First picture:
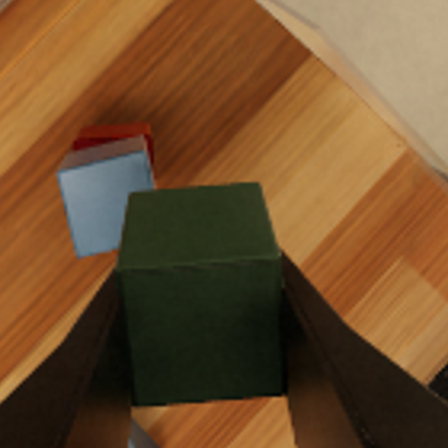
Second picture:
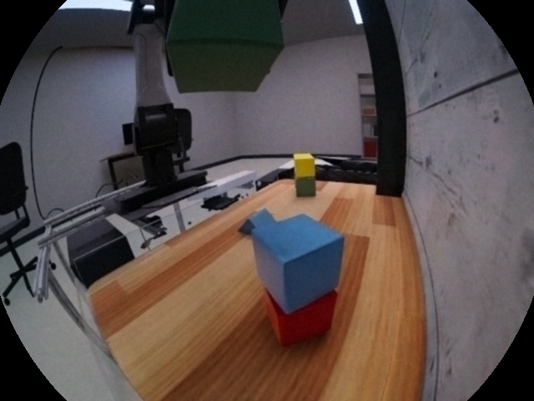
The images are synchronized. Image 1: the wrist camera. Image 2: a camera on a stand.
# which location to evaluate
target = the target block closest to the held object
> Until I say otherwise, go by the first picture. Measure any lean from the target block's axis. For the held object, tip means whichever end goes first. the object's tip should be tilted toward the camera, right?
no
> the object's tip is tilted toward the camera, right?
yes
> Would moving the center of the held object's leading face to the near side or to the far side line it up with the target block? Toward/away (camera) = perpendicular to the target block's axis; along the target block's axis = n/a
far side
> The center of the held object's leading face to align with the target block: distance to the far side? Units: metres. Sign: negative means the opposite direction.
0.0068
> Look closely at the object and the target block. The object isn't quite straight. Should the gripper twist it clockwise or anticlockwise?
anticlockwise
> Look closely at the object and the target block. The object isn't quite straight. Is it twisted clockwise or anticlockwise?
clockwise
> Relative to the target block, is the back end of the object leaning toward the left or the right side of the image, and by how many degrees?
Toward the left side, 5.1 degrees
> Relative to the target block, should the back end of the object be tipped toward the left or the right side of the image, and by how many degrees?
Toward the right side, 5.1 degrees
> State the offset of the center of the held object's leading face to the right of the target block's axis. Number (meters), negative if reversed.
0.0226
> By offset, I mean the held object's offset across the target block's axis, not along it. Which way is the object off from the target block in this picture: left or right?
right
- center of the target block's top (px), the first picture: (110, 204)
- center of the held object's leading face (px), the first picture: (199, 243)
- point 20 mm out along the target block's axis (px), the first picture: (107, 225)
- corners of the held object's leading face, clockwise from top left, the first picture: (127, 189), (260, 178), (267, 295), (140, 305)
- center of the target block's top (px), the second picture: (295, 232)
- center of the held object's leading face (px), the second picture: (221, 72)
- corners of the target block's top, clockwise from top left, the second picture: (249, 228), (303, 212), (346, 235), (283, 263)
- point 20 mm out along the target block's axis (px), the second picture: (293, 185)
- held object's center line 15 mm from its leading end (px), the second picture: (222, 36)
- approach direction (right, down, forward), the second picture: [0.09, 0.94, 0.33]
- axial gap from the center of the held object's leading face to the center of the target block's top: 0.0603 m
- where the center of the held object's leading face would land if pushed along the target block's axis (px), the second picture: (245, 254)
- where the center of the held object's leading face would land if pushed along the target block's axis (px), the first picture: (179, 177)
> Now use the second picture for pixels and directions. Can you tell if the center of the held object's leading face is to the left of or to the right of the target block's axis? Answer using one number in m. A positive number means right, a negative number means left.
-0.0199
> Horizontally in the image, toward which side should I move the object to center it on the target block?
The right.
